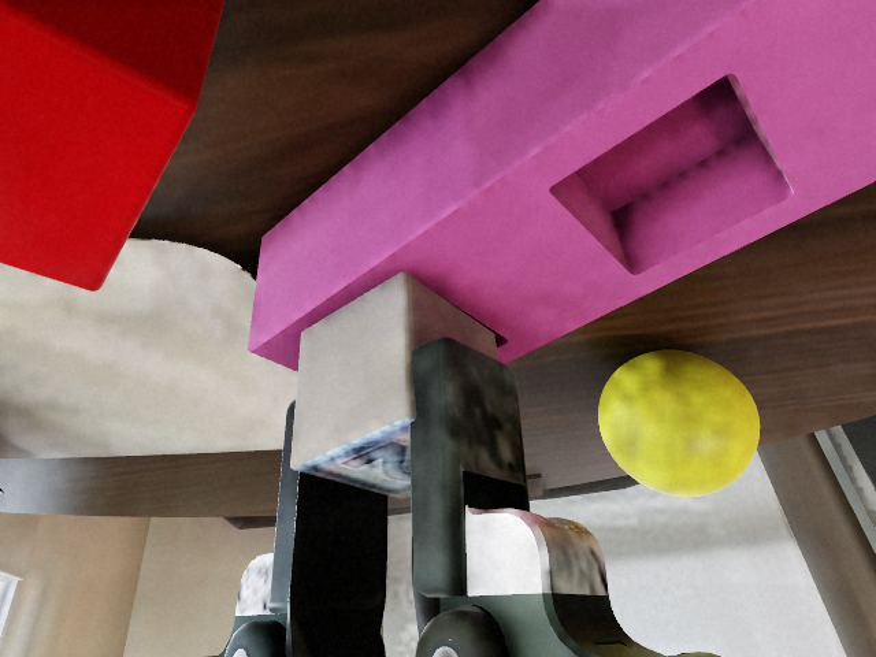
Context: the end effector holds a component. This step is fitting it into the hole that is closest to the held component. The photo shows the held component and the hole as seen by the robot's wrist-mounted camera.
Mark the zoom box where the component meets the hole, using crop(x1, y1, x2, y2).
crop(180, 180, 570, 570)
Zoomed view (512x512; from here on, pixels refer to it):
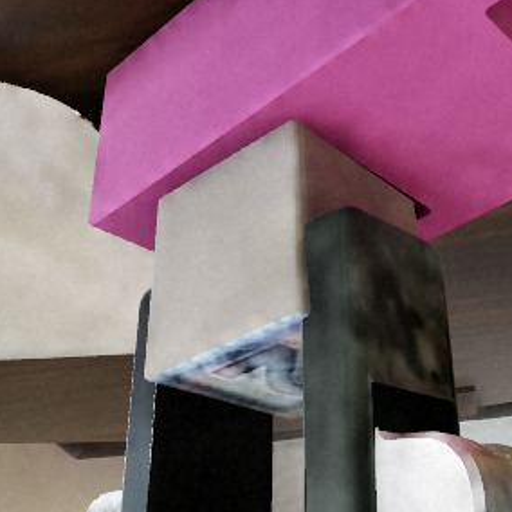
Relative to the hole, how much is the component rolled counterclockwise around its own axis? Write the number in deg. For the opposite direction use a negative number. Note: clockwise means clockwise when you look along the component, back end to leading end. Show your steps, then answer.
Across its leading end, its midline runs from (226, 233) to (358, 160)
Matched to the hole, that would run from (229, 234) to (356, 159)
So it's rolled about 2° clockwise
So: -2
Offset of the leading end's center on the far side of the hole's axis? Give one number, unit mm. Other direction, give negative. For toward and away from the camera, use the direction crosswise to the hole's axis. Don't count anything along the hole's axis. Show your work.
Leading end at (289, 198), hole at (305, 213)
Gap along the axis ≈ 0.8 mm
Pushed straight in, it lands at (288, 194)
Its miss has a component of 19.3 px closer to the camera
Scale that way ≈ 3.65 px/mm
Offset = 19.3 / 3.65 = 5.3 mm
So: -5.3
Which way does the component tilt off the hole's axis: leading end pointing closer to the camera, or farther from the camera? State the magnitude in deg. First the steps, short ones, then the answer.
Leading end at (289, 198)
20 mm back along its center line: (295, 319)
If it were straight, that would be at (295, 318)
The difference has a component of 0.8 px farther from the camera
At about 3.25 px/mm, that's 0.8 / 3.25 = 0.2 mm
Its back end leans asin(0.2 / 20) = 1° that way, so its leading end points closer to the camera
So: Closer, 1 deg
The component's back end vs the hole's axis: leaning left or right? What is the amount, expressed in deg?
0 deg
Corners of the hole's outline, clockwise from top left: (170, 214), (304, 127), (434, 211), (305, 277)
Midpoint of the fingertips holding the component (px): (287, 266)
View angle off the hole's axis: 56 deg
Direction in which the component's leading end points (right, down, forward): [-0.08, -0.82, 0.56]
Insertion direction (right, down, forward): [-0.08, -0.82, 0.57]
